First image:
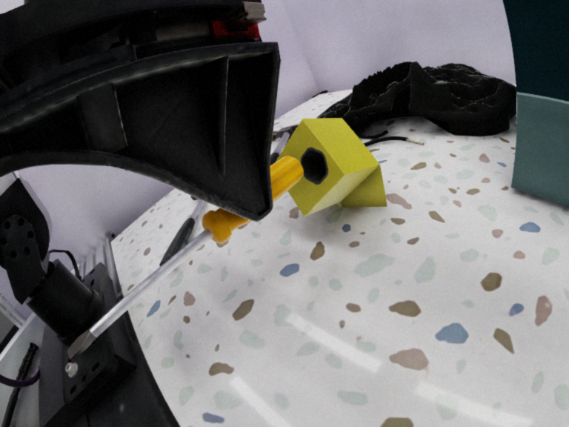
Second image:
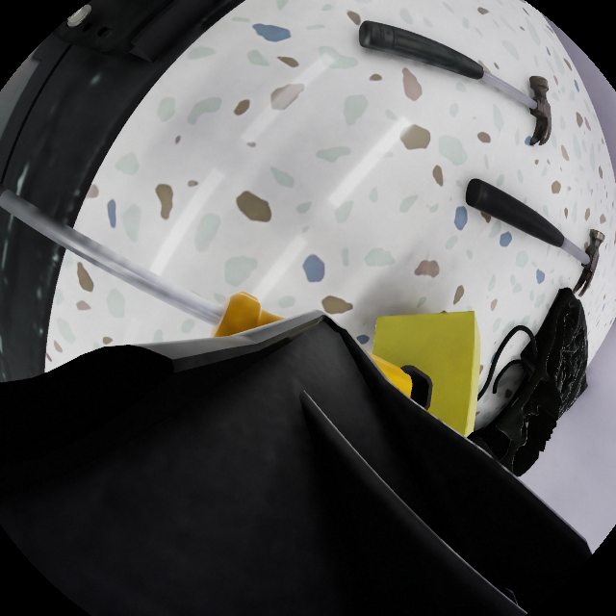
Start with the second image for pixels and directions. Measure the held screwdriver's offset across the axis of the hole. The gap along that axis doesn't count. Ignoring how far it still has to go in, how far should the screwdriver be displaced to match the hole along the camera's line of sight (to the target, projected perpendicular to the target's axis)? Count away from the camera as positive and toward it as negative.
+2.0 mm

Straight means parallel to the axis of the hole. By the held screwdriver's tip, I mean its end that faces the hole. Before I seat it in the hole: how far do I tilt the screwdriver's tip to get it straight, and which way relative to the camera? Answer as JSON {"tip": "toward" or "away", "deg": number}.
{"tip": "away", "deg": 18}

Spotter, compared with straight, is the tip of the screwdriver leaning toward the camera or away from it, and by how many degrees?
Toward the camera, 18°

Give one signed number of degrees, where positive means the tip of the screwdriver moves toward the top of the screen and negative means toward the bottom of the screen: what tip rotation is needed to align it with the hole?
4
